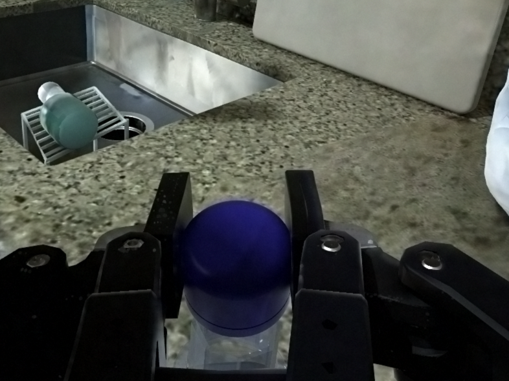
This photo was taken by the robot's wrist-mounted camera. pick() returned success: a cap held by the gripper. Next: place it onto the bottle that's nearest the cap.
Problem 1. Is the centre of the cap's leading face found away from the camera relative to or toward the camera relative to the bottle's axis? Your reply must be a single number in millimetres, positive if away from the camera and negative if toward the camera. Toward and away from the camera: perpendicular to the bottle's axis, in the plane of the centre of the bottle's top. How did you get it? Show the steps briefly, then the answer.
Leading end at [237, 285], bottle at [236, 322]
Gap along the axis ≈ 5.6 mm
Pushed straight on, it lands at [235, 301]
Its miss has a component of 20.9 px away from the camera
Scale that way ≈ 2.87 px/mm
Offset = 20.9 / 2.87 = 7.3 mm
Answer: 7.3
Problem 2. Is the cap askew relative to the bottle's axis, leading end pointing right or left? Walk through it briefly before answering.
Leading end at [237, 285]
20 mm back along its center line: [236, 240]
If it were straight, that would be at [243, 226]
The difference has a component of 5.8 px left
At about 3.91 px/mm, that's 5.8 / 3.91 = 1.5 mm
Its top leans asin(1.5 / 20) = 4° that way, so its leading end points right
Answer: Right
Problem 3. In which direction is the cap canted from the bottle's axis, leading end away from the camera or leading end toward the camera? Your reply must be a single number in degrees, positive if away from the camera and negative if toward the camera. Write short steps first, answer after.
Leading end at [237, 285]
20 mm back along its center line: [236, 240]
If it were straight, that would be at [243, 226]
The difference has a component of 12.4 px toward the camera
At about 2.52 px/mm, that's 12.4 / 2.52 = 4.9 mm
Its top leans asin(4.9 / 20) = 14° that way, so its leading end points away from the camera
Answer: 14
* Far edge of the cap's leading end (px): [241, 241]
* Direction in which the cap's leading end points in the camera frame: [0.02, 0.81, 0.59]
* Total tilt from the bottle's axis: 15 degrees
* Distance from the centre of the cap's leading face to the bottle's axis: 7.3 mm
